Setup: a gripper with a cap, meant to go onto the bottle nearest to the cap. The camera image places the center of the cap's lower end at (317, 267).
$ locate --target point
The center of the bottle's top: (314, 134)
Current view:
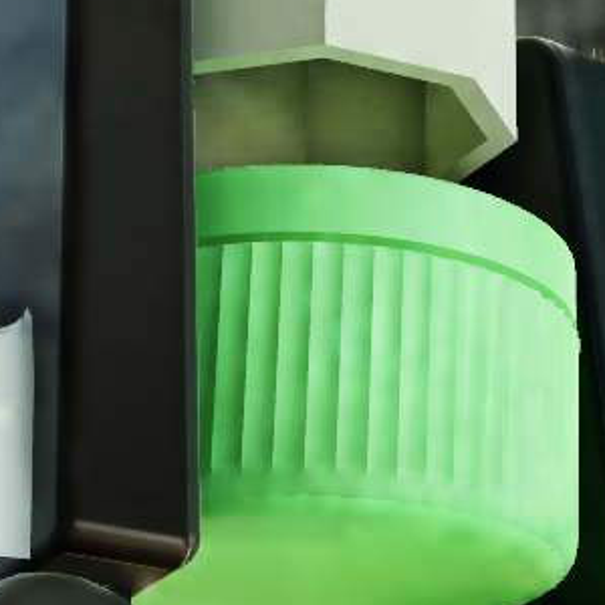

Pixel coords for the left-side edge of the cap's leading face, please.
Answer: (57, 258)
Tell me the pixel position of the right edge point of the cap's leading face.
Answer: (573, 275)
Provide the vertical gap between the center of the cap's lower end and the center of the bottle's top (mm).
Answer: 7.1
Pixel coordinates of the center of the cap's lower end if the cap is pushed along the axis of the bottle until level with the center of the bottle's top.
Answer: (322, 138)
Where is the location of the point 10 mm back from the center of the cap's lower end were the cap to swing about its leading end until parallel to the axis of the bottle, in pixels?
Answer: (310, 460)
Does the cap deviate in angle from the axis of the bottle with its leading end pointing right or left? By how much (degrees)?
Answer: 0°
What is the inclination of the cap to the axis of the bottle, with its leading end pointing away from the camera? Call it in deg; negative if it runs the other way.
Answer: +1
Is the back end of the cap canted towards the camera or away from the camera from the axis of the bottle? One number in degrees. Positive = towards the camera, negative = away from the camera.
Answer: +1
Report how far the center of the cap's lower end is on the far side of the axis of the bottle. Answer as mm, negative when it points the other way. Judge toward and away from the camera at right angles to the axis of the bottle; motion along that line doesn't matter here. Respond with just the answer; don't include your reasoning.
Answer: +0.5
